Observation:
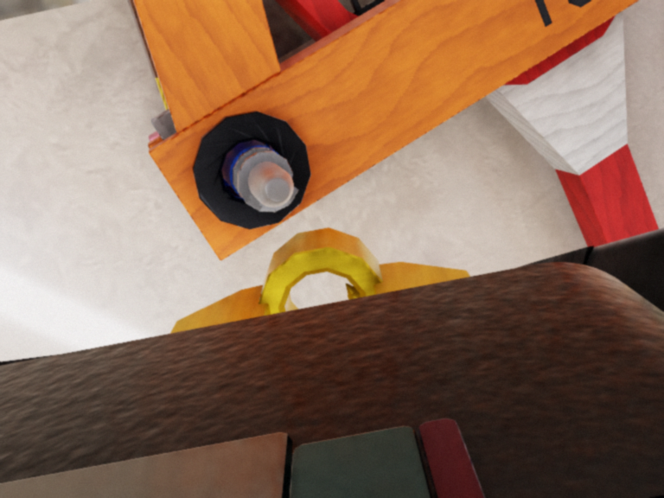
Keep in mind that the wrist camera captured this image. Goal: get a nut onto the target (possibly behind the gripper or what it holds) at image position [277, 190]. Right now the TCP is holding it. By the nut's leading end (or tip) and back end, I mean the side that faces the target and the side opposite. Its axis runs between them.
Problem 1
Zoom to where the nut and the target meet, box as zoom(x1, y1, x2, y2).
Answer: zoom(180, 130, 470, 420)
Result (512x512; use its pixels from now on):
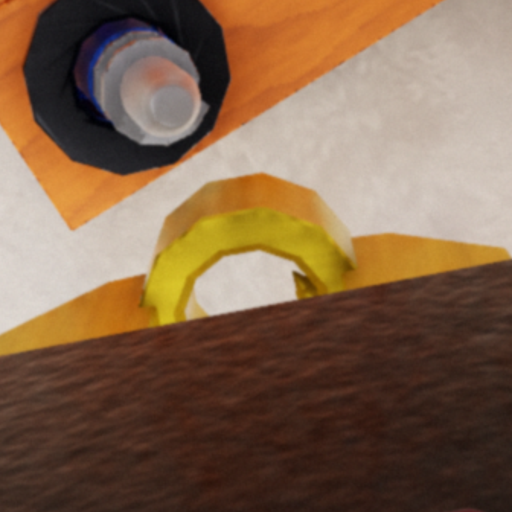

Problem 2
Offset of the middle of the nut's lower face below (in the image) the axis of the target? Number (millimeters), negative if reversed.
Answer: 17.0

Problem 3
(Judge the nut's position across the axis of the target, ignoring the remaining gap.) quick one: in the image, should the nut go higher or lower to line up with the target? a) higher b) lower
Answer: a

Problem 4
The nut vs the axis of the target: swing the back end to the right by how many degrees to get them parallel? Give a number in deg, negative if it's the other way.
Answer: 16

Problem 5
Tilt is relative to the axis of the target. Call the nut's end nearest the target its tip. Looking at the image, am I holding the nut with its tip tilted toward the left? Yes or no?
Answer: No
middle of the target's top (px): [171, 106]
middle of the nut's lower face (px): [253, 273]
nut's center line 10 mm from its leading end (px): [253, 305]
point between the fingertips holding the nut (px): [265, 381]
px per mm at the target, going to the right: 9.0
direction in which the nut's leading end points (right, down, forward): [-0.01, -0.27, 0.96]
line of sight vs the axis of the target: 16 degrees
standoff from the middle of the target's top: 8.7 mm
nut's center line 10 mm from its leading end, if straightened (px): [281, 303]
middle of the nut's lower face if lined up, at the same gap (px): [189, 121]
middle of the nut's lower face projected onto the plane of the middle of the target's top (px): [233, 250]
